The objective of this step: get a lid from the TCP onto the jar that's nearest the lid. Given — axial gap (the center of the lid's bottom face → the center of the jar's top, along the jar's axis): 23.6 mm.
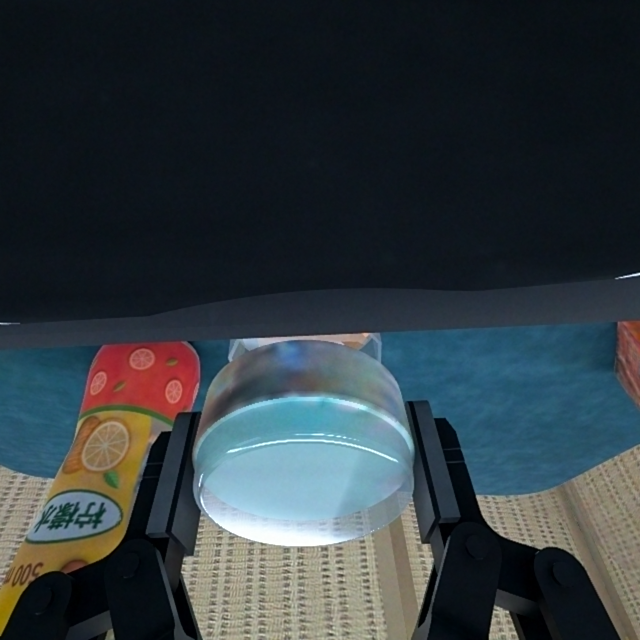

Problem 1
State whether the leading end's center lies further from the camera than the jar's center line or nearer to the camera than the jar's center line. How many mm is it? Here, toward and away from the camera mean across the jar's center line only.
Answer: Nearer, 4 mm
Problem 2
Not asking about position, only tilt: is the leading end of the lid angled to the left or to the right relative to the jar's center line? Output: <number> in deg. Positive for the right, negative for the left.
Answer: 1
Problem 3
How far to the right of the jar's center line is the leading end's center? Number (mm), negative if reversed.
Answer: -1
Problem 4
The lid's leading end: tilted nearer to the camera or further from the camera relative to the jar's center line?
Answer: Further
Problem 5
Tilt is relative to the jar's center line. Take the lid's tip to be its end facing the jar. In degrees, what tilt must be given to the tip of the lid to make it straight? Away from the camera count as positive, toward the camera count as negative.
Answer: -11°
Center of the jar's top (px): [306, 363]
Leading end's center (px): [304, 412]
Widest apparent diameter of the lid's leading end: 196 px
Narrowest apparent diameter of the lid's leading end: 126 px
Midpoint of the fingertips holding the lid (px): [304, 419]
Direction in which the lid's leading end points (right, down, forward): [-0.03, -0.62, 0.79]
